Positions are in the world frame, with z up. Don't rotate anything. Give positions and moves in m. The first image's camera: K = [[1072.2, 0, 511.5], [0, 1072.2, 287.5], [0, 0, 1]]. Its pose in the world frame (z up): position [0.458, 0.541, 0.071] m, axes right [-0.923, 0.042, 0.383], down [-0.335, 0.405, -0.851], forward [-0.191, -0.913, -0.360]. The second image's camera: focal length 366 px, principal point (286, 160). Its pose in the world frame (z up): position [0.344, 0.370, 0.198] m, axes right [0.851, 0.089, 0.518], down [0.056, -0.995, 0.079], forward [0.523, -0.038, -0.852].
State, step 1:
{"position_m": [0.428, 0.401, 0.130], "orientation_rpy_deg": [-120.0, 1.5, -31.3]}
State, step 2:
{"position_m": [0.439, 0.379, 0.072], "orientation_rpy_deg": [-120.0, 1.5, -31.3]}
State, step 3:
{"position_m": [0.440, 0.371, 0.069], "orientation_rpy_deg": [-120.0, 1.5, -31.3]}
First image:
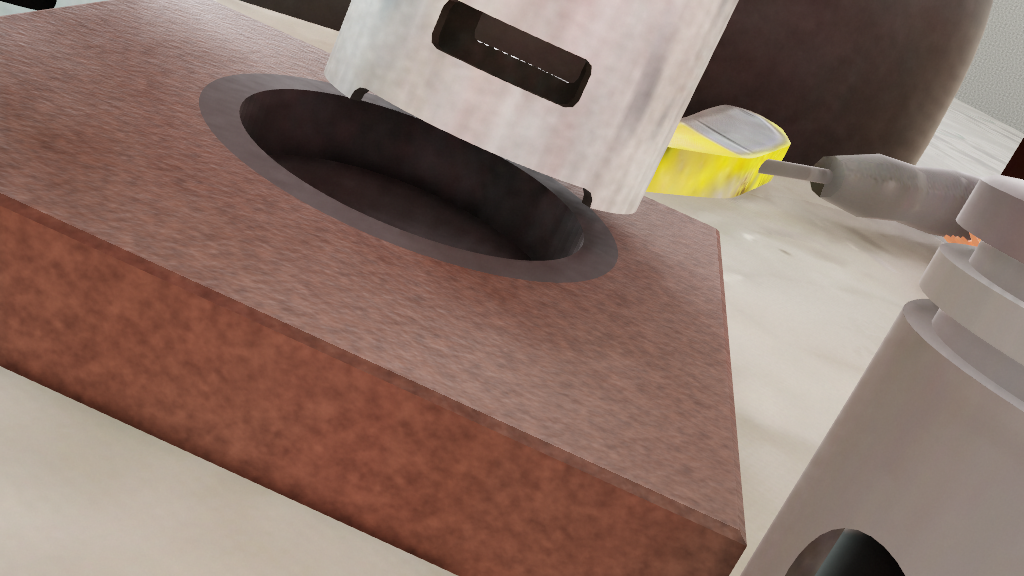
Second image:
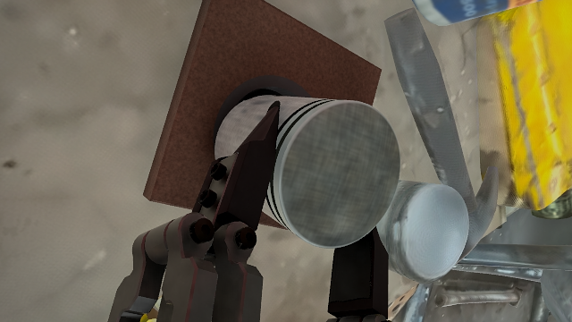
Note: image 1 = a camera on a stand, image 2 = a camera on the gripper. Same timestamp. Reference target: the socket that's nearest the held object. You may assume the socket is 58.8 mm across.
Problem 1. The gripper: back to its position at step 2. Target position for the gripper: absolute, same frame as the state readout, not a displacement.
[0.439, 0.379, 0.072]

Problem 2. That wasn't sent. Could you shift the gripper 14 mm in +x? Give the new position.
[0.454, 0.371, 0.069]

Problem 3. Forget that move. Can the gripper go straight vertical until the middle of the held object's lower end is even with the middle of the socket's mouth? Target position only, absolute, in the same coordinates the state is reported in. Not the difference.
[0.440, 0.371, 0.062]
